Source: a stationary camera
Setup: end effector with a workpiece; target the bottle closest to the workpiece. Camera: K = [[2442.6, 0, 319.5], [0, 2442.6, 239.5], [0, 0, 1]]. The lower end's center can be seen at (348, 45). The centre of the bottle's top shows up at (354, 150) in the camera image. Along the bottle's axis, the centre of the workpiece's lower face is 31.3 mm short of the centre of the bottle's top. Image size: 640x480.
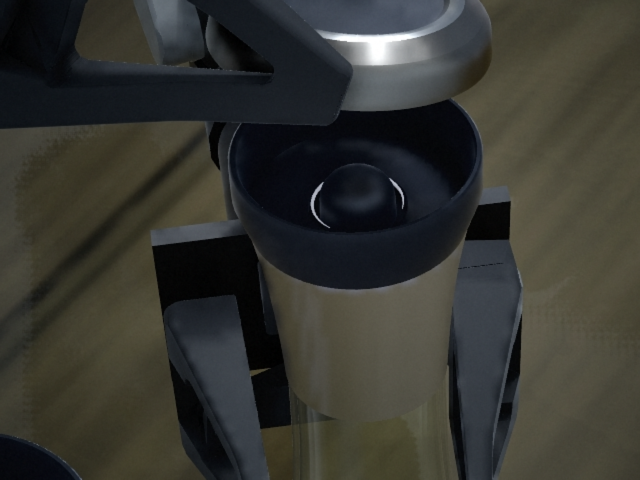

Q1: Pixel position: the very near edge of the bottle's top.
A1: (359, 237)
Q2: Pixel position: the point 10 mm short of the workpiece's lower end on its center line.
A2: (352, 4)
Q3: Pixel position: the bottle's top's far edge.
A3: (350, 70)
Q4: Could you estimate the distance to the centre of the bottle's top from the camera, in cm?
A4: 56.7 cm
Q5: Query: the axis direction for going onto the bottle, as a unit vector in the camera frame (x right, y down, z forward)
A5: [0.05, 0.74, 0.67]
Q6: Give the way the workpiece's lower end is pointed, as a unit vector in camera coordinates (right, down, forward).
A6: [-0.07, 0.86, 0.51]
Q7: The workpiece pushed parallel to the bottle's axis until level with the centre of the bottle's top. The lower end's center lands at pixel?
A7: (354, 152)
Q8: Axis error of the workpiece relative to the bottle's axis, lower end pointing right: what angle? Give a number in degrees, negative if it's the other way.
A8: -7
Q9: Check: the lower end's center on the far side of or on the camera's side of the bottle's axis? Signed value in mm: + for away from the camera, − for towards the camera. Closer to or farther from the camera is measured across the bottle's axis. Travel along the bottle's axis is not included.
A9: -1
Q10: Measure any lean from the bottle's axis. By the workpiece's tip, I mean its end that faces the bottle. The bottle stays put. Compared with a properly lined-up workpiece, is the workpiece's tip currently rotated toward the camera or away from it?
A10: The tip is rotated 12° toward the camera.
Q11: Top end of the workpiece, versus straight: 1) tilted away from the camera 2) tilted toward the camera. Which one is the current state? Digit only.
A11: 1
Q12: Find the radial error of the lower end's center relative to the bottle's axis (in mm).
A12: 1 mm
